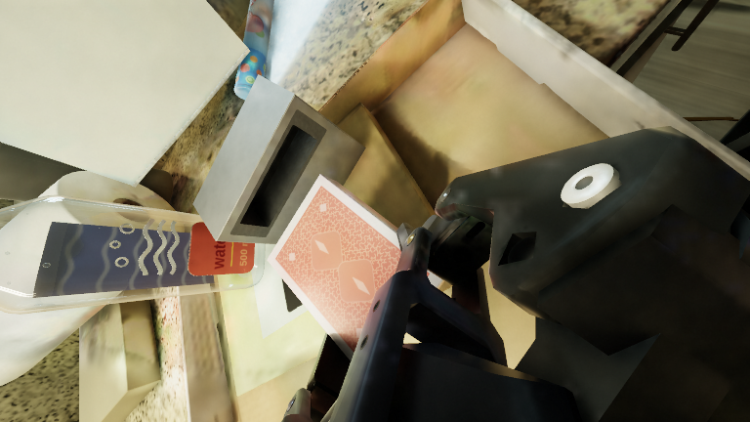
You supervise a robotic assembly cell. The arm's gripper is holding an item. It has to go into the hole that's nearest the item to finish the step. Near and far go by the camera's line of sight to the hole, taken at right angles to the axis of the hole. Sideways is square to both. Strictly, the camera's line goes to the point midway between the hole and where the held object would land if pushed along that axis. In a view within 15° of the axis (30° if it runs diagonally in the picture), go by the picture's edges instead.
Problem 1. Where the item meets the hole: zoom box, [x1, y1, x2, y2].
[130, 100, 380, 350]
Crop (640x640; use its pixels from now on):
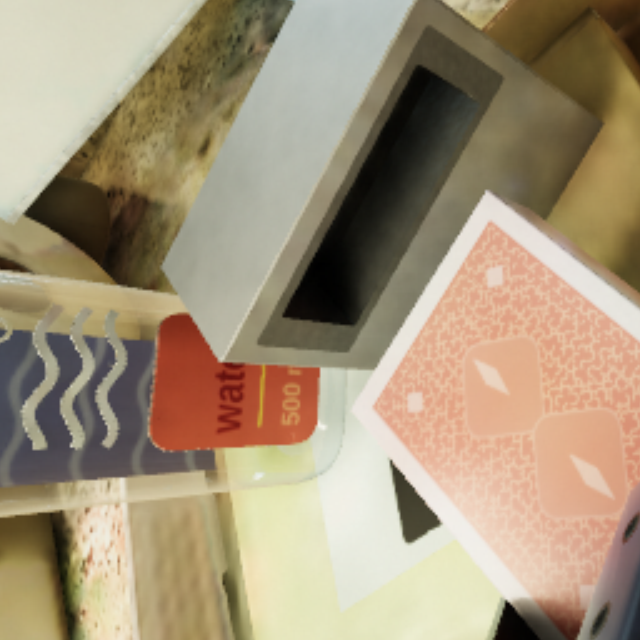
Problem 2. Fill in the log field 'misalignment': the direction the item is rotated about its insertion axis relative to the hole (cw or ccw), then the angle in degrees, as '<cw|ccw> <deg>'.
cw 2
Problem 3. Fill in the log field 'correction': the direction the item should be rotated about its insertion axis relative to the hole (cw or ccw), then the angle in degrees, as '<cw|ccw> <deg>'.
ccw 2
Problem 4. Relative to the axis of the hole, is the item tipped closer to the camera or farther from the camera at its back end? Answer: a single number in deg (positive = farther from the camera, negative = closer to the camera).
+4
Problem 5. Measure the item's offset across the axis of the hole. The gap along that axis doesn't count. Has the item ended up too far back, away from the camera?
Yes
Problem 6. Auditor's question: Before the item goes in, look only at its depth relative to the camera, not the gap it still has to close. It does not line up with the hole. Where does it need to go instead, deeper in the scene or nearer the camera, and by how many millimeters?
Nearer the camera, 20.2 mm
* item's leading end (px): (440, 306)
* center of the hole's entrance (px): (383, 206)
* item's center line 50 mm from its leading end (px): (573, 433)
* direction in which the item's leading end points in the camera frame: [-0.72, -0.55, 0.43]
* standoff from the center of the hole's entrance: 18.1 mm
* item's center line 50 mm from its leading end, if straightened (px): (566, 431)
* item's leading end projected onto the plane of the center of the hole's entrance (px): (404, 270)
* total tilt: 4°
